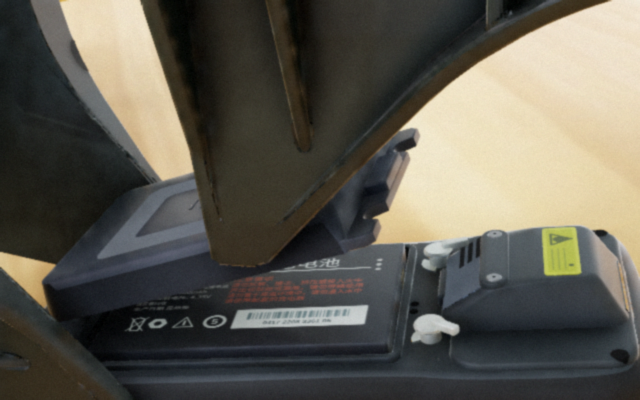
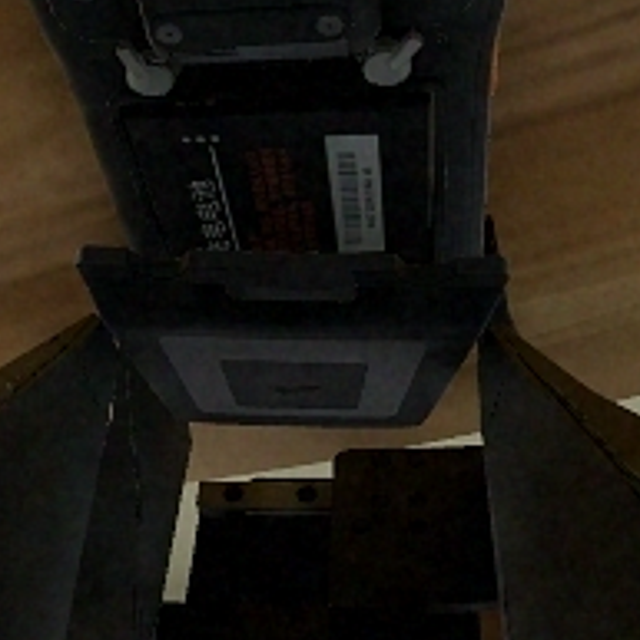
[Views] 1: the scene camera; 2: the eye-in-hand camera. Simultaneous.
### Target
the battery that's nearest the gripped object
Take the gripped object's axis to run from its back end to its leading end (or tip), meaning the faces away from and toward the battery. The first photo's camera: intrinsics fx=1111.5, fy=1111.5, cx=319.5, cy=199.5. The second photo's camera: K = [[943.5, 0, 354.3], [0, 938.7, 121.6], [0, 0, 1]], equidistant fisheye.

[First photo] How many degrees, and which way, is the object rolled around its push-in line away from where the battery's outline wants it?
6° clockwise.

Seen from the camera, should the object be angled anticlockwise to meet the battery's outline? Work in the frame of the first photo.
Yes

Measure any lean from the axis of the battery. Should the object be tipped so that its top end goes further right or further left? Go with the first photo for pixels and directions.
right

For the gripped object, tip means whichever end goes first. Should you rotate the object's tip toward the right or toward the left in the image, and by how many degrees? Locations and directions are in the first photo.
Toward the left, 13°

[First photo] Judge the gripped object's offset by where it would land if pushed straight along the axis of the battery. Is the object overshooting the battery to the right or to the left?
left

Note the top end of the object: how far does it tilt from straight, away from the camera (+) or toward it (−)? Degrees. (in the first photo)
5°
